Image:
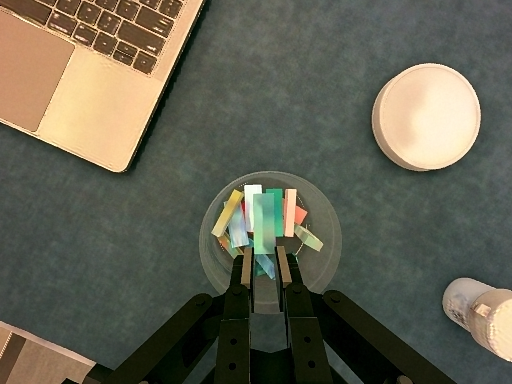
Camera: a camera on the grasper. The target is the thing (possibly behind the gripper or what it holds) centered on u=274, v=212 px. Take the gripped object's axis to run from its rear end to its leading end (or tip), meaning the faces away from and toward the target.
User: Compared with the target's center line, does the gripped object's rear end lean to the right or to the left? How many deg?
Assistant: Can't tell exactly from this view: somewhere between 7° left and 22° right. I'd look again from closer, or from another side.
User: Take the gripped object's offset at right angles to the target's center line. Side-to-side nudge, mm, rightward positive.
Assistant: 12.5 mm
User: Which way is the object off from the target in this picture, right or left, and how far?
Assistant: Left, 12.5 mm
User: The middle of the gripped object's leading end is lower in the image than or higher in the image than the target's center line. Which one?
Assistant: lower
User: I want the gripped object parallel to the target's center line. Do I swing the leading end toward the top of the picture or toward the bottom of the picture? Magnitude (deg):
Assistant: Unclear from this view: probably between 7° up and 21° down. A closer look or another angle would help.
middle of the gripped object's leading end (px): (263,222)
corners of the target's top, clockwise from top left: (265,188), (282,188), (283,236), (266,237)
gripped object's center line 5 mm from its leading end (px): (264,223)
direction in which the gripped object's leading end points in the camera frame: [-0.03, 0.03, 1.00]
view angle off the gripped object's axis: 7°
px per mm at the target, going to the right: 1.1
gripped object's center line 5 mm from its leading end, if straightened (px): (264,223)
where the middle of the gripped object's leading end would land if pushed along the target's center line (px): (260,216)
